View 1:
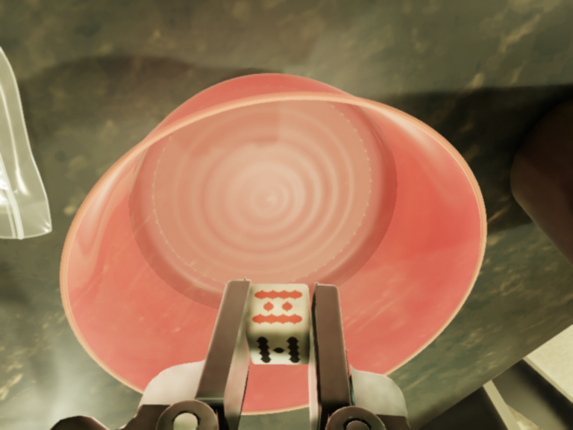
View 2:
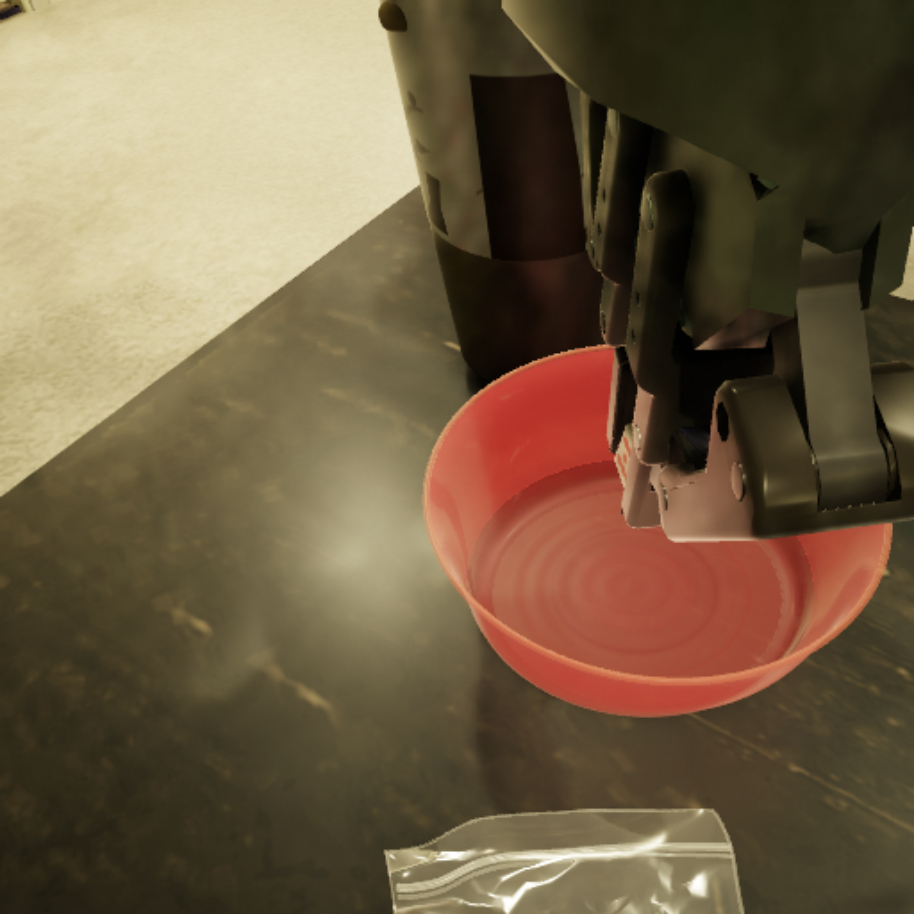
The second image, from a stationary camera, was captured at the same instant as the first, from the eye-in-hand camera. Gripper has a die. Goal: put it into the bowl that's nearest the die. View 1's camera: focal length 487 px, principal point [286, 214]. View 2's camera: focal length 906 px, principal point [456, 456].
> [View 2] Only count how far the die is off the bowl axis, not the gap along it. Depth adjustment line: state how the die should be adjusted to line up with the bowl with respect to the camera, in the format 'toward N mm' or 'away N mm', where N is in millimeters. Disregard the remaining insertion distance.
away 2 mm
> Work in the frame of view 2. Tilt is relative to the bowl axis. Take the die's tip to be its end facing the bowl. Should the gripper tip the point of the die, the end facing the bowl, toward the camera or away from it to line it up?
Toward the camera
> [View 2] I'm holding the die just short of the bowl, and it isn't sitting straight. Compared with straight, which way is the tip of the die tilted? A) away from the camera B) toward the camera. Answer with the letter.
A
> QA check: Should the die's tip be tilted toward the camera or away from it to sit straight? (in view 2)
The tip should be tilted 9° toward the camera.
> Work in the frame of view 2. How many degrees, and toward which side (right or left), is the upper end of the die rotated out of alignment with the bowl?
11° to the right
